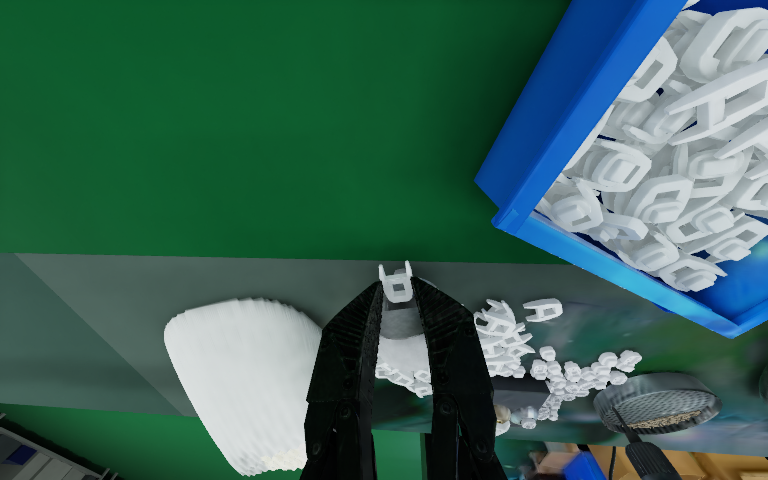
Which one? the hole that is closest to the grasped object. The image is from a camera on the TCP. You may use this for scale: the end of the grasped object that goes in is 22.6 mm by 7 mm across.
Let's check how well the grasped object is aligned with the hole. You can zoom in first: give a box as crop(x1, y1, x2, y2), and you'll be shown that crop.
crop(370, 230, 470, 330)
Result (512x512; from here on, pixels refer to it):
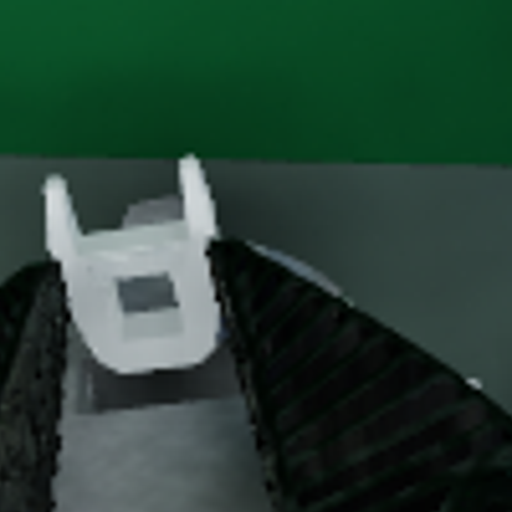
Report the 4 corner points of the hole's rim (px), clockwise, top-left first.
(77, 358), (254, 335), (259, 393), (73, 416)
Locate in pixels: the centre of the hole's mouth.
(165, 375)
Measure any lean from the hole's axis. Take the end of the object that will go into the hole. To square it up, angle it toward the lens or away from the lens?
Away from the lens
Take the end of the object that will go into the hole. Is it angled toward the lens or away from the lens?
Toward the lens
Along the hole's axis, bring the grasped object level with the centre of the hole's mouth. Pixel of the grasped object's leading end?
(163, 367)
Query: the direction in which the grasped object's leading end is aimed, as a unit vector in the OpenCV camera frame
[0.21, 0.91, 0.36]
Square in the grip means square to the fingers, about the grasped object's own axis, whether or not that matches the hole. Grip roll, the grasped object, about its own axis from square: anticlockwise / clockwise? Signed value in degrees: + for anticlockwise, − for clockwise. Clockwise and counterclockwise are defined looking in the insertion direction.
0
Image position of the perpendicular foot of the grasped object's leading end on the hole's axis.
(161, 364)
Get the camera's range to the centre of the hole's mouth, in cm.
18.1 cm
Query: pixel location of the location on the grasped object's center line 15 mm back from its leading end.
(140, 269)
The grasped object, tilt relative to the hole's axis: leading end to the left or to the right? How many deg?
2° left
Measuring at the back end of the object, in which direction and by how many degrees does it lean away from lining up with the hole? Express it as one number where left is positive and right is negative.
-2°
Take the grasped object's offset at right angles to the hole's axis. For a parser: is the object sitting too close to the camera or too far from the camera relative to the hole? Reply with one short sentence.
It is too far from the camera.
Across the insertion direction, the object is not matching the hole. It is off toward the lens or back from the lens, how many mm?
Back from the lens, 1.6 mm.
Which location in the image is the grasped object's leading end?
(160, 356)
